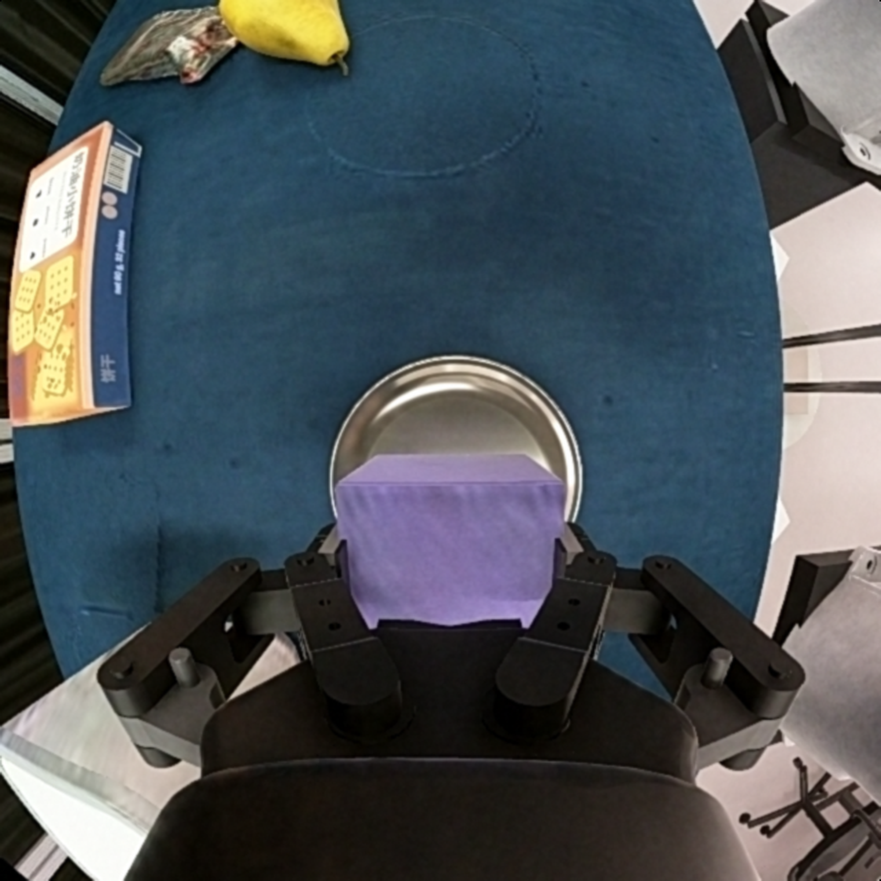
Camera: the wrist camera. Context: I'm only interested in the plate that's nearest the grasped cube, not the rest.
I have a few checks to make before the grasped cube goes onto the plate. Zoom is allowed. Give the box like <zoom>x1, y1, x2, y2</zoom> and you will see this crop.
<zoom>170, 270, 640, 740</zoom>
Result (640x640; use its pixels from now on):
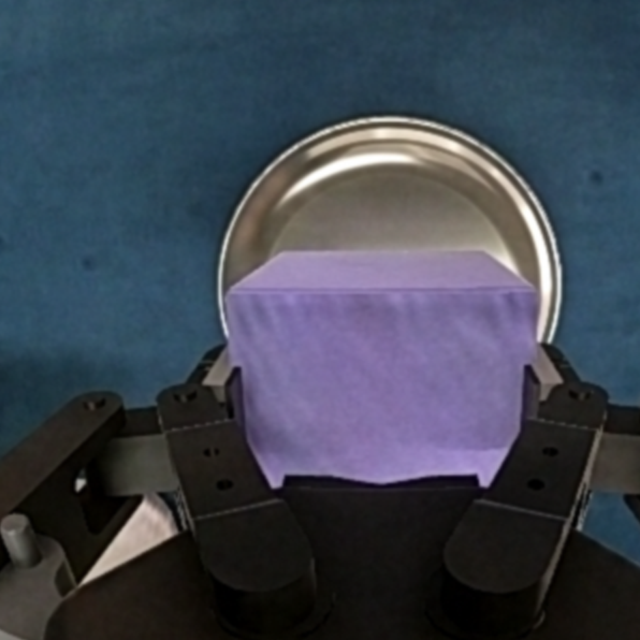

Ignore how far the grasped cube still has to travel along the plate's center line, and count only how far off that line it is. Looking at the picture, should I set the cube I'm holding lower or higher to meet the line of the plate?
higher

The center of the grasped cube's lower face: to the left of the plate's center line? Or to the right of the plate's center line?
left

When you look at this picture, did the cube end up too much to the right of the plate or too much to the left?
left

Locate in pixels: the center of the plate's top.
(389, 301)

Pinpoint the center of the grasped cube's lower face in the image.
(384, 355)

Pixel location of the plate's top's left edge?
(245, 299)

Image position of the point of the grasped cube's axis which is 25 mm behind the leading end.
(384, 379)

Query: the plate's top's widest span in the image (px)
287

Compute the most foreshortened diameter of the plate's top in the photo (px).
278

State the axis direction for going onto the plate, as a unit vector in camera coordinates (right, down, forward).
[0.03, -0.09, 1.00]

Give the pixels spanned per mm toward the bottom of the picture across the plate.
2.6

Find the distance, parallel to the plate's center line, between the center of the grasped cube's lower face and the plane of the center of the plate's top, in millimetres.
Unclear from nearly end-on: about 6 to 29 mm. A side view would settle it.

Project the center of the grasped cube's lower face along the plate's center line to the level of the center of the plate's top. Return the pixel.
(384, 338)
